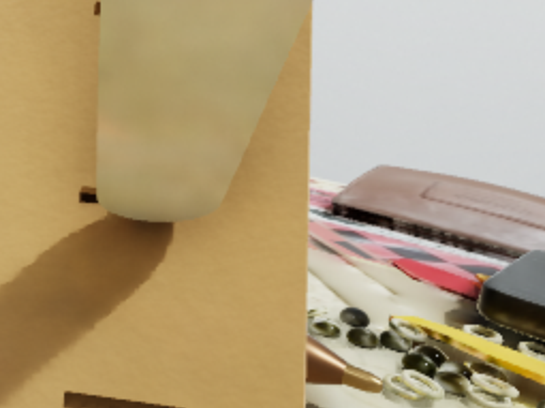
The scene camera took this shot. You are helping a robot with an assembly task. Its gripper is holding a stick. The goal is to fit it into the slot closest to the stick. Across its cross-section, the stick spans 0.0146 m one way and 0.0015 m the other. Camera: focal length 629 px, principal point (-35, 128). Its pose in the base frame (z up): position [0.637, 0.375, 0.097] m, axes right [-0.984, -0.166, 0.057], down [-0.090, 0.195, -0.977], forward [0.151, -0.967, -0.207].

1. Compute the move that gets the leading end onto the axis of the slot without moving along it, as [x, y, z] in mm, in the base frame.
[2.1, -0.7, 1.8]
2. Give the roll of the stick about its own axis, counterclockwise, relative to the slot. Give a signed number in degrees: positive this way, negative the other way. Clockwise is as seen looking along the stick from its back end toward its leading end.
1
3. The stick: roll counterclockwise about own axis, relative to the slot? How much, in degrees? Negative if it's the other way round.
1
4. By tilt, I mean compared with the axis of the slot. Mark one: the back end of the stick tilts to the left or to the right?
left
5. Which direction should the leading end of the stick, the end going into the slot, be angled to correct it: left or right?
left
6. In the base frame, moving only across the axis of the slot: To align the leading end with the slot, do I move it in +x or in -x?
+x
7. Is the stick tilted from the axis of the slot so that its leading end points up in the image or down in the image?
Down
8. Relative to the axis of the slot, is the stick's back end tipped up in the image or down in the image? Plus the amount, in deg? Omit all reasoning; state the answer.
Up, 19°
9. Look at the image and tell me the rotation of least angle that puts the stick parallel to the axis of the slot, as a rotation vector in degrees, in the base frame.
[-18, -2, 5]
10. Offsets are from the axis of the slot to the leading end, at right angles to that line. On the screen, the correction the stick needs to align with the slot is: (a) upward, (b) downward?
(a) upward
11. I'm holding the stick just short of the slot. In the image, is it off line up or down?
down
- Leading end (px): (152, 216)
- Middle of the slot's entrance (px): (137, 199)
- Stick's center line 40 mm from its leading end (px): (193, 28)
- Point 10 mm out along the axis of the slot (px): (148, 194)
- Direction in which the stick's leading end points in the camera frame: [0.18, 0.49, 0.86]
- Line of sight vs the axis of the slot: 8°
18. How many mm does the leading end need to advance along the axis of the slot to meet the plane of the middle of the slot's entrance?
Unclear from nearly end-on: probably 0 to 2 mm. A look from the side would help.
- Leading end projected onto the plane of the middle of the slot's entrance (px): (152, 216)
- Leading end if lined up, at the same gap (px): (137, 199)
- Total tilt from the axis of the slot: 19°
